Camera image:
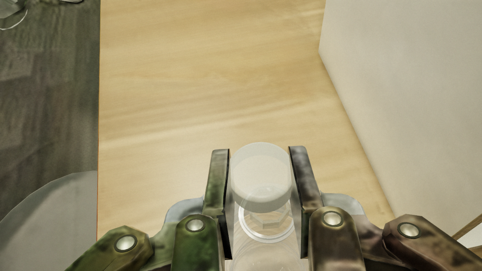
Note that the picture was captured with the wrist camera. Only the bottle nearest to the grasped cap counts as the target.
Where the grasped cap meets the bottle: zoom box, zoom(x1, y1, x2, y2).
zoom(150, 111, 310, 271)
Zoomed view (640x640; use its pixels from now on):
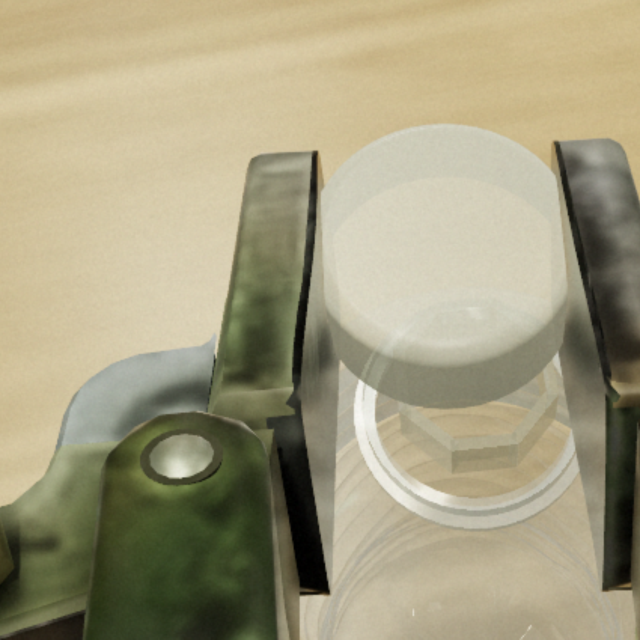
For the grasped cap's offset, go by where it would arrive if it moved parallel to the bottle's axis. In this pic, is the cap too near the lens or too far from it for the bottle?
Too near
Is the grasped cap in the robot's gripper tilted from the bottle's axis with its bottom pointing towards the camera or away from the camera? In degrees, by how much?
towards, 1 degree
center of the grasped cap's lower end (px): (445, 287)
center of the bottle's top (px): (474, 371)
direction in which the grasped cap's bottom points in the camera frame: [0.07, 0.56, 0.82]
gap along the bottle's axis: 32.6 mm
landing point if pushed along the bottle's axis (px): (449, 411)
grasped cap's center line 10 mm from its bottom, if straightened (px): (443, 239)
